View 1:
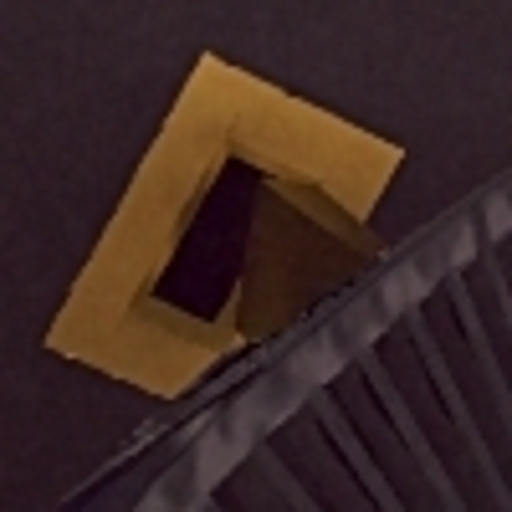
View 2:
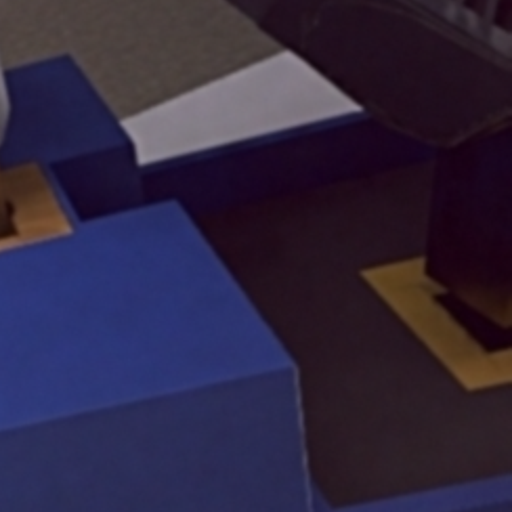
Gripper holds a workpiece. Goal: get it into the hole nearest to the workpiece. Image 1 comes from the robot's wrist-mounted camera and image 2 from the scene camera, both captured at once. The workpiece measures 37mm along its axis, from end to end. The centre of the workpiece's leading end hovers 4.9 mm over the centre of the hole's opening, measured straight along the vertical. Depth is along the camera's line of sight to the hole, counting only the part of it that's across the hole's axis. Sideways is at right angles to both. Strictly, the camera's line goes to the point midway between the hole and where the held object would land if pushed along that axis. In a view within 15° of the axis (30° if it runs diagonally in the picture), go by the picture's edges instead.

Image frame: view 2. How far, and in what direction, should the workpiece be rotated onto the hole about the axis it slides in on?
18 degrees clockwise
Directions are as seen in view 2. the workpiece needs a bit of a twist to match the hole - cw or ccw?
cw
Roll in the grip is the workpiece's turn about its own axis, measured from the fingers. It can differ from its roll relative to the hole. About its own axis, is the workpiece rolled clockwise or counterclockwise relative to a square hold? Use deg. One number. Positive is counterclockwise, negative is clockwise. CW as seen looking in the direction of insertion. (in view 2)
18
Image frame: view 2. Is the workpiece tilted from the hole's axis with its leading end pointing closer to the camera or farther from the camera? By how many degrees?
Farther, 8 degrees
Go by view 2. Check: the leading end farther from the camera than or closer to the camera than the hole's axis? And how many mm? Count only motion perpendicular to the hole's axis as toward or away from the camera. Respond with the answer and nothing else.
Closer, 3.1 mm
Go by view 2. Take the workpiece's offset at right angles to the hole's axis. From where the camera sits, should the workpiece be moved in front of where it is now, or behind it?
behind
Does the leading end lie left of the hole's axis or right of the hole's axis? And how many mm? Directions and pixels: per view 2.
Left, 0.5 mm
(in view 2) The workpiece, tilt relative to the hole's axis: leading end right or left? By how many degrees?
Left, 4 degrees
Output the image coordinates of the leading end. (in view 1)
(274, 255)
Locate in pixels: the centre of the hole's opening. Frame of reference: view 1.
(224, 247)
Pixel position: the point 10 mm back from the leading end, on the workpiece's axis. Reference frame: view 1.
(312, 291)
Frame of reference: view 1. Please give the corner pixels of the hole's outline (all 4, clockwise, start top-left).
(227, 145), (314, 187), (221, 348), (133, 308)
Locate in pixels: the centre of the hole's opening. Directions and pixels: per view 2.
(482, 309)
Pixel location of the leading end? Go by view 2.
(477, 292)
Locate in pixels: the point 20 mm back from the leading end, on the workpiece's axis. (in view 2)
(490, 169)
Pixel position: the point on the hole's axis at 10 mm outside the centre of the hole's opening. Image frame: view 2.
(481, 244)
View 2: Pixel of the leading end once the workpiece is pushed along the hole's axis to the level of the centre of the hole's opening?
(477, 324)
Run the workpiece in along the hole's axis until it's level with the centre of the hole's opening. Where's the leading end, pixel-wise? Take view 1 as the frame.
(262, 230)
